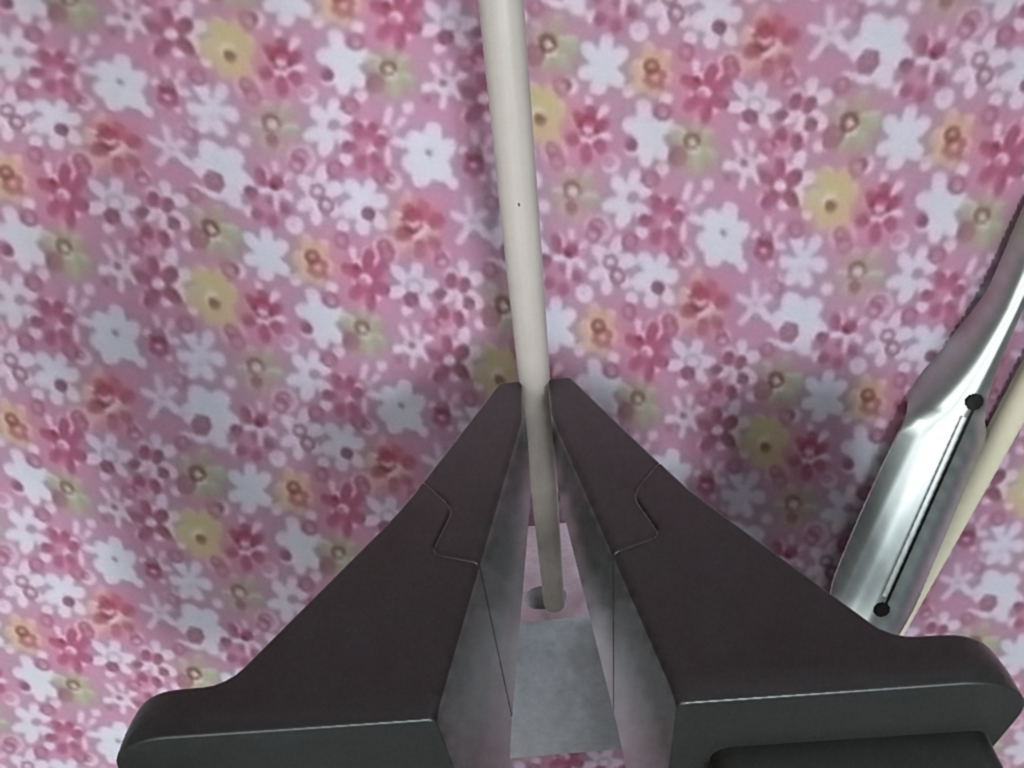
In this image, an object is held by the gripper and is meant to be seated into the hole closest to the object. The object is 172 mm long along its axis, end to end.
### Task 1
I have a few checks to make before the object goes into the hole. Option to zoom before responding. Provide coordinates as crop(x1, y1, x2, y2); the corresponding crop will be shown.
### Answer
crop(430, 480, 650, 700)
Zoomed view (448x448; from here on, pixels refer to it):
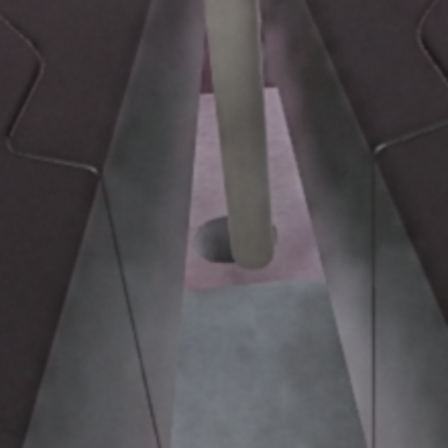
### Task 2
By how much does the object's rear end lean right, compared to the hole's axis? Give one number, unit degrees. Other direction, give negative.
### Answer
1
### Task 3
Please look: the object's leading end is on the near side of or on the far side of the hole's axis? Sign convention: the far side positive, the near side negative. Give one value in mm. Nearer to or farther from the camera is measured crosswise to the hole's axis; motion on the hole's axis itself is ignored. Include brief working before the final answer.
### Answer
Leading end at (253, 256), hole at (235, 238)
Gap along the axis ≈ 2.6 mm
Pushed straight in, it lands at (255, 278)
Its miss has a component of 41.9 px to the near side
Scale that way ≈ 5.47 px/mm
Offset = 41.9 / 5.47 = 7.7 mm
So: -7.7
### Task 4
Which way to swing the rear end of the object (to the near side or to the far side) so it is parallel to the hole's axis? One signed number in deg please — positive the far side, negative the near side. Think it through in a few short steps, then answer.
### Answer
Leading end at (253, 256)
20 mm back along its center line: (240, 104)
If it were straight, that would be at (234, 81)
The difference has a component of 19.5 px to the near side
At about 4.82 px/mm, that's 19.5 / 4.82 = 4.0 mm
Its rear end leans asin(4.0 / 20) = 12° that way, so its leading end points to the far side
So: 12
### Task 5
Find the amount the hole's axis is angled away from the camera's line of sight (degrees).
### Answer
57
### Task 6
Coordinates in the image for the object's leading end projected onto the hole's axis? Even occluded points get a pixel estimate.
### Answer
(233, 217)
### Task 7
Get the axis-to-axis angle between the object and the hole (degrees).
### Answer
12
